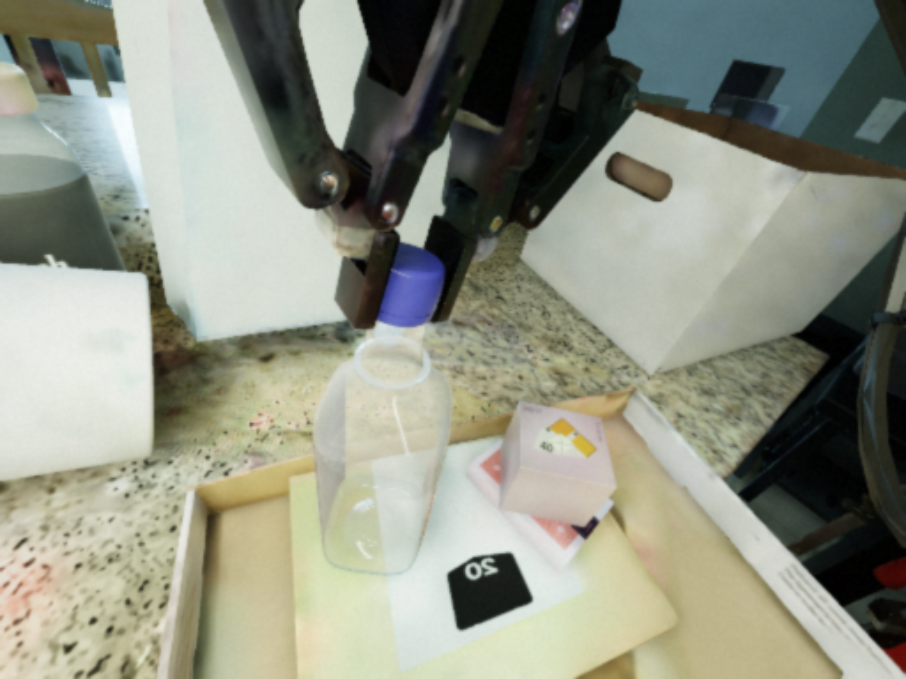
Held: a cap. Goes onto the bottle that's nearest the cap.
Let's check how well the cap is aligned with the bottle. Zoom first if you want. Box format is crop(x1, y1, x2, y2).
crop(300, 200, 480, 380)
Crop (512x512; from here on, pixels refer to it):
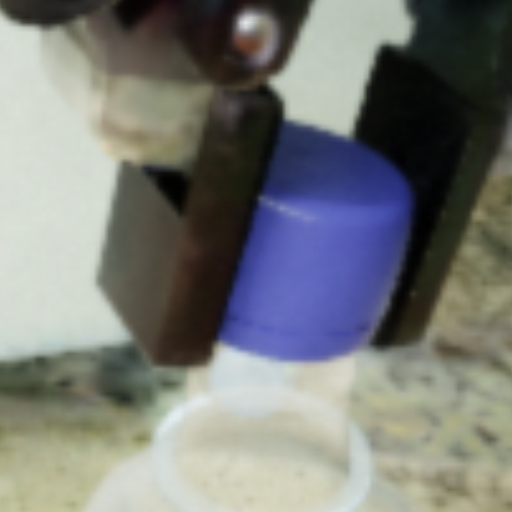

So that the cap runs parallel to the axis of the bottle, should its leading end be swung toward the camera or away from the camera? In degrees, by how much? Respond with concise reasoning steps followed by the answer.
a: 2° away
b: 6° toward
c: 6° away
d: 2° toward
If it were straight, the cap would be seen about 55° from end-on
It's seen about 61° from end-on
Its tail end leans 61 - 55 = 6° away from the camera, so its leading end points toward the camera
Answer: c

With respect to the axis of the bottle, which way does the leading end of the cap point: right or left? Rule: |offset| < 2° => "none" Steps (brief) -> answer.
Leading end at [269, 305]
20 mm back along its center line: [305, 172]
If it were straight, that would be at [282, 175]
The difference has a component of 22.8 px right
At about 8.06 px/mm, that's 22.8 / 8.06 = 2.8 mm
Its tail end leans asin(2.8 / 20) = 8° that way, so its leading end points left
Answer: Left
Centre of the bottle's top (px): [273, 360]
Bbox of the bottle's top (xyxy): [190, 311, 356, 413]
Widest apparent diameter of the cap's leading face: 218 px
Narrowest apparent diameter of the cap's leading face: 103 px
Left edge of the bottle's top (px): [189, 351]
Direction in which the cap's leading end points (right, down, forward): [-0.30, 0.81, 0.51]
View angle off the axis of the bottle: 52°
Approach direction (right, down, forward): [-0.17, 0.76, 0.62]
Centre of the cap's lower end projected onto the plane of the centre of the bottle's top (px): [265, 353]
